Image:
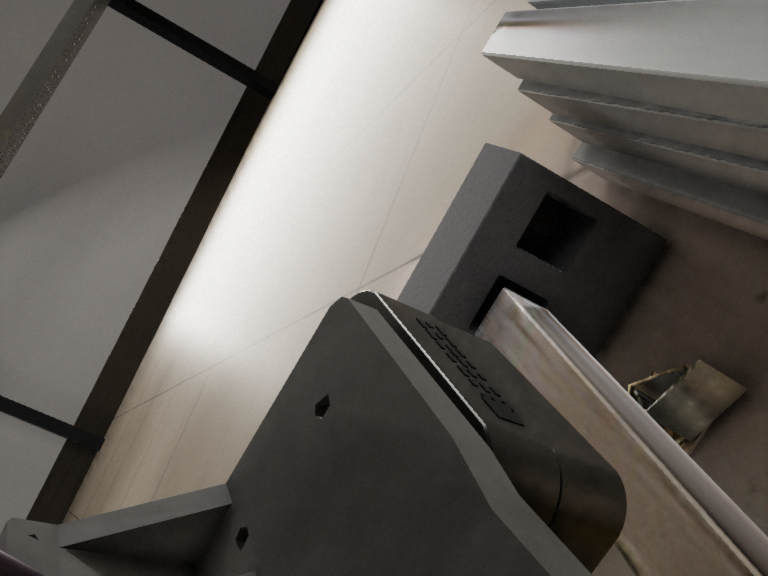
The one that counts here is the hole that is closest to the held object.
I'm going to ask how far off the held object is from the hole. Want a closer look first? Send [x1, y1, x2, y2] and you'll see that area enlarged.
[400, 220, 620, 440]
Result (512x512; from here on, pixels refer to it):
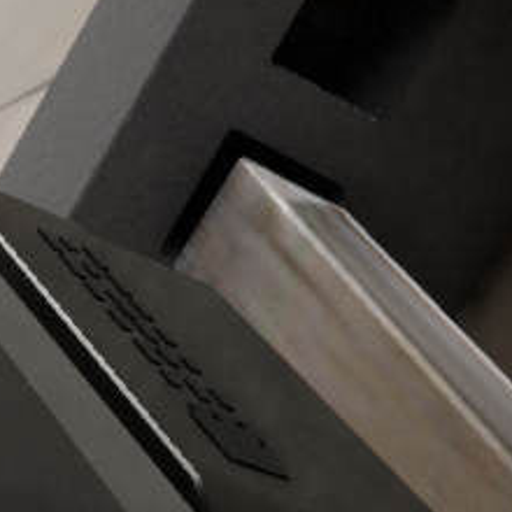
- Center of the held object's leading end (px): [260, 239]
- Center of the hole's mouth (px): [253, 220]
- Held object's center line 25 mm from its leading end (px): [306, 296]
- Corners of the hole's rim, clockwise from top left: [231, 126], [348, 188], [274, 312], [157, 252]
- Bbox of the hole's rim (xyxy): [157, 126, 348, 312]
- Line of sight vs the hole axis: 25.8°
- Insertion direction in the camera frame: [-0.18, -0.26, 0.95]
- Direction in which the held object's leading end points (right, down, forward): [-0.14, -0.32, 0.94]
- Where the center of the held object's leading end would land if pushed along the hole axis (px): [246, 226]
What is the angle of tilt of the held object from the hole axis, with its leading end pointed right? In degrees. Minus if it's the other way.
2.4
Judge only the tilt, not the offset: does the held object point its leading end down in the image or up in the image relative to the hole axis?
Up
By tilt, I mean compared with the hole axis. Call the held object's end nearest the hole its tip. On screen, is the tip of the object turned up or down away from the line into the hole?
up
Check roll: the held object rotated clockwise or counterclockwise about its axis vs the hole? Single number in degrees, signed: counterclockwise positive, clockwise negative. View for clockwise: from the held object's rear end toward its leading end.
0.1
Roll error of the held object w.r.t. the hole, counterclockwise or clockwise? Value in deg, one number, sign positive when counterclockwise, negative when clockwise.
0.1
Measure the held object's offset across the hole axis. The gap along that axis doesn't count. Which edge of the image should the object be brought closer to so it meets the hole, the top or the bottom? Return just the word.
top
